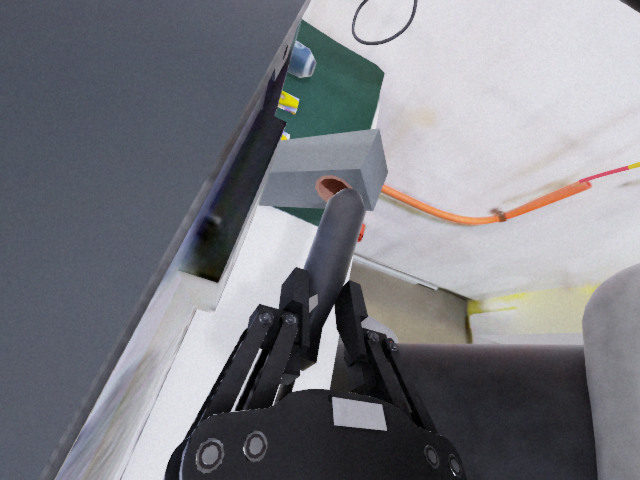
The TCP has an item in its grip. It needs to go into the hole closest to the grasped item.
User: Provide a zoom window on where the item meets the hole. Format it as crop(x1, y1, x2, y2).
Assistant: crop(210, 110, 430, 330)
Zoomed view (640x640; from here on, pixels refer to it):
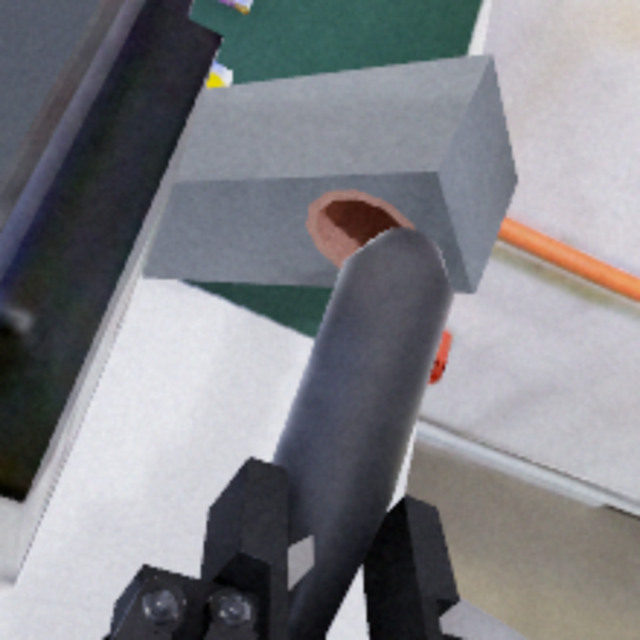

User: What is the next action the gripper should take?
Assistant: Swing the item's tail end 5° left and 4° towards the camera, pivoting on its leading end. Move the item 10 mm left and 20 mm away from the camera. Then slide it straight in.

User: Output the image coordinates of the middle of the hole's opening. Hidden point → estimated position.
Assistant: (362, 238)

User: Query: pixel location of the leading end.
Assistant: (408, 249)

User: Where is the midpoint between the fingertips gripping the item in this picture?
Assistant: (325, 506)

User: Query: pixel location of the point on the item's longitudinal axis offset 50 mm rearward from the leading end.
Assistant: (336, 465)

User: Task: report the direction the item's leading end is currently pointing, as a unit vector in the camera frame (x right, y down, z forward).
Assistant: [0.31, -0.85, 0.42]

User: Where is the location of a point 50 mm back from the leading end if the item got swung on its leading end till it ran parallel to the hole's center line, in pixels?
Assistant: (316, 449)

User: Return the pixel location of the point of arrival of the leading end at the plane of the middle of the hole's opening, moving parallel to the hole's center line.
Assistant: (429, 203)
